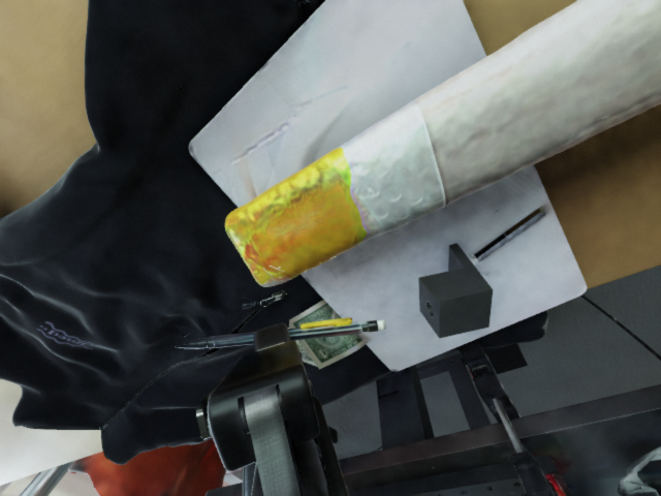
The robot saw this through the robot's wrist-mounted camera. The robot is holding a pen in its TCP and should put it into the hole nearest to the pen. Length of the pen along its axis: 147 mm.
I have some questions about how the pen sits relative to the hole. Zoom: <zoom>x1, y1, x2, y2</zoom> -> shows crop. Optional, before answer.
<zoom>320, 260, 450, 390</zoom>
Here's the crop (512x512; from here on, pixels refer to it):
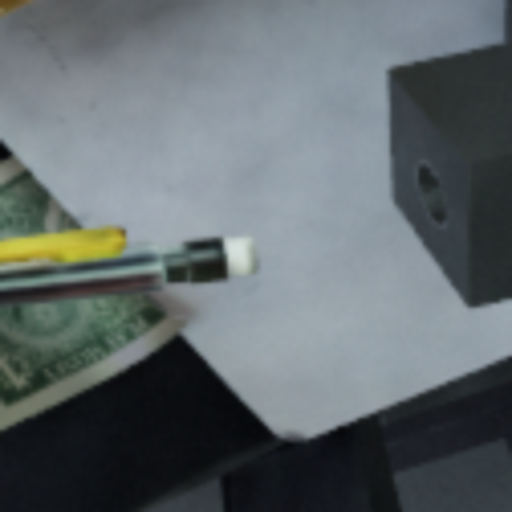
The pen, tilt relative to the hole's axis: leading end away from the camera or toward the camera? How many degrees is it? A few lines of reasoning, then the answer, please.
If it were straight, the pen would be seen about 80° from end-on
It's seen about 82° from end-on
Its tail end leans 82 - 80 = 2° away from the camera, so its leading end points toward the camera
Answer: 2° toward
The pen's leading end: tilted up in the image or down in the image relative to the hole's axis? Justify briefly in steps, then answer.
Leading end at (255, 254)
30 mm back along its center line: (83, 273)
If it were straight, that would be at (86, 292)
The difference has a component of 19.2 px up in the image
At about 6.13 px/mm, that's 19.2 / 6.13 = 3.1 mm
Its tail end leans asin(3.1 / 30) = 6° that way, so its leading end points down in the image
Answer: down
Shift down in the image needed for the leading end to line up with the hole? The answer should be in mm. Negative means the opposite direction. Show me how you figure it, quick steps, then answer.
Leading end at (255, 254), hole at (431, 194)
Gap along the axis ≈ 31.5 mm
Pushed straight in, it lands at (430, 215)
Its miss has a component of 20.7 px down in the image
Scale that way ≈ 6.16 px/mm
Offset = 20.7 / 6.16 = 3.4 mm
Answer: -3.4
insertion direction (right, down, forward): [0.98, -0.21, 0.03]
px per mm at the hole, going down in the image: 6.2
